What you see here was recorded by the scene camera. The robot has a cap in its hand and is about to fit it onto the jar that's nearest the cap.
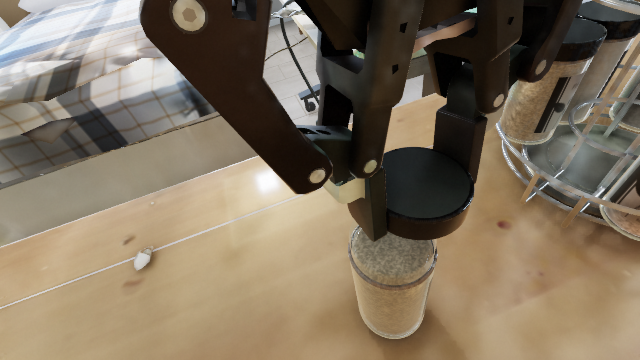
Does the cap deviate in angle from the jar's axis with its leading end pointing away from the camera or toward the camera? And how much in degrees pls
Toward, 2 degrees
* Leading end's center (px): (414, 198)
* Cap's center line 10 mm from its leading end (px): (416, 183)
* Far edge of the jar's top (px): (394, 201)
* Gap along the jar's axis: 14.0 mm
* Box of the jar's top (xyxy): [348, 201, 436, 275]
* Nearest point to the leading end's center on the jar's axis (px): (391, 217)
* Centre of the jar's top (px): (391, 234)

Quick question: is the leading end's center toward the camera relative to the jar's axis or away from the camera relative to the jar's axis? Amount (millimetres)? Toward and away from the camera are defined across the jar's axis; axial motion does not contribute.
Away, 11.5 mm

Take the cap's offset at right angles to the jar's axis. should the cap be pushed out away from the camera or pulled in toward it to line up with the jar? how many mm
pulled in toward the camera, 11.5 mm
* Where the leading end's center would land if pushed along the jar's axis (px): (412, 216)
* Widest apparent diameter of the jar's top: 88 px
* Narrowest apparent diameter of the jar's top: 73 px

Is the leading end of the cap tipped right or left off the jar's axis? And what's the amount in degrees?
Left, 2 degrees

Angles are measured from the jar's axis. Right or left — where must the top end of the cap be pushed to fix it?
It must be pushed to the left.
